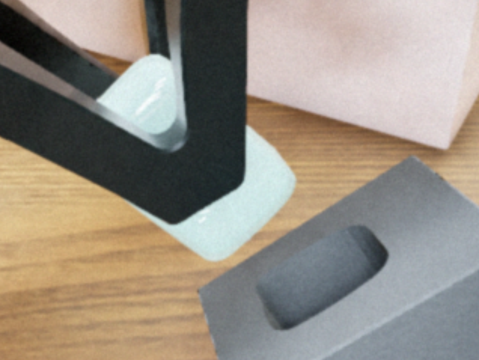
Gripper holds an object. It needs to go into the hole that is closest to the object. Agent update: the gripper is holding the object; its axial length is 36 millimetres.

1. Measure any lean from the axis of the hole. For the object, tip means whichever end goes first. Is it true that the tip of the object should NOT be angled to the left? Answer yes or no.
no
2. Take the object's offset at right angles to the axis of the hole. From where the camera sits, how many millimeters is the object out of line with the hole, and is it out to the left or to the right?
3.5 mm, to the left
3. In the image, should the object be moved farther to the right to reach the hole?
Yes
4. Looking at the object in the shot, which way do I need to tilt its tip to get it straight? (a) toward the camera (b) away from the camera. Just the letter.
a
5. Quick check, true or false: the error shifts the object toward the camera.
False
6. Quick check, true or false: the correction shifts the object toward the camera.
True
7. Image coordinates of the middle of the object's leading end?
[250, 211]
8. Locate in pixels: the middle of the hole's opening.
[318, 274]
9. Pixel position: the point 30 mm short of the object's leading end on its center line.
[138, 120]
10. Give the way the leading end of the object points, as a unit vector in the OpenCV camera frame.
[0.74, 0.51, 0.44]
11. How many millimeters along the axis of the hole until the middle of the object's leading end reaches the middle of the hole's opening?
12.0 mm
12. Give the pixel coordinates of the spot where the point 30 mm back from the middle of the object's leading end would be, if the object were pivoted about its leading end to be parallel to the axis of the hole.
[160, 85]
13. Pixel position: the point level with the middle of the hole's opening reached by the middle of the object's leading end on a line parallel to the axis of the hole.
[282, 256]
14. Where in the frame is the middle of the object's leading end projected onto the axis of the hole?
[284, 225]
